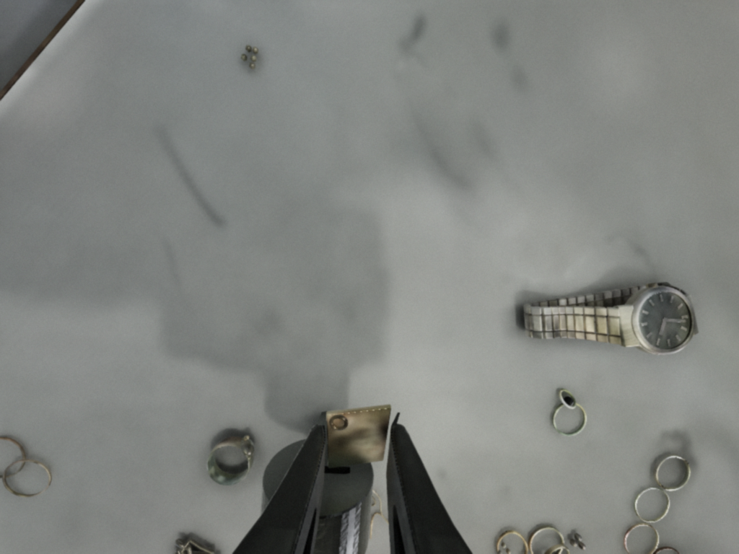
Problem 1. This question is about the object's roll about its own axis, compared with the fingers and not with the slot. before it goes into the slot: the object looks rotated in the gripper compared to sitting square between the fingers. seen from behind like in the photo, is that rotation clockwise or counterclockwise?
counterclockwise
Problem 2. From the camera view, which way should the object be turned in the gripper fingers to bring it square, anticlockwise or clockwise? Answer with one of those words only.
clockwise
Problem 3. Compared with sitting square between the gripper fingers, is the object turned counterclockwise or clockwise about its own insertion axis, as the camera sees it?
Counterclockwise
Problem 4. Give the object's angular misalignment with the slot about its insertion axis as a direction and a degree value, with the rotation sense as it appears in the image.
anticlockwise 7 deg
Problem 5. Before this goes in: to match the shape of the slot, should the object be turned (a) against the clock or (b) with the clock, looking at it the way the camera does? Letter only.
b
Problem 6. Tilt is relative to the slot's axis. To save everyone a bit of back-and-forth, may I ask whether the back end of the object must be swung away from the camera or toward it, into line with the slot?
Away
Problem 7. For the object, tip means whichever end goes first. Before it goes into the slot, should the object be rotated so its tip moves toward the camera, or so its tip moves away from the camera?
It should be rotated so its tip moves toward the camera.
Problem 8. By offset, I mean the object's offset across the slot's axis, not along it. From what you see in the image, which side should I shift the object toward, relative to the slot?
The left
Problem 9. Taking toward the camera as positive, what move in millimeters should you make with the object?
-6.2 mm
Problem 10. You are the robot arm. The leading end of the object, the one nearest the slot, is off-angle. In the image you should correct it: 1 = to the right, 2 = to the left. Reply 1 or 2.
2
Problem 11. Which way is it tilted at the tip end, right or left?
right
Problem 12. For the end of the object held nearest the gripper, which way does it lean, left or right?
left
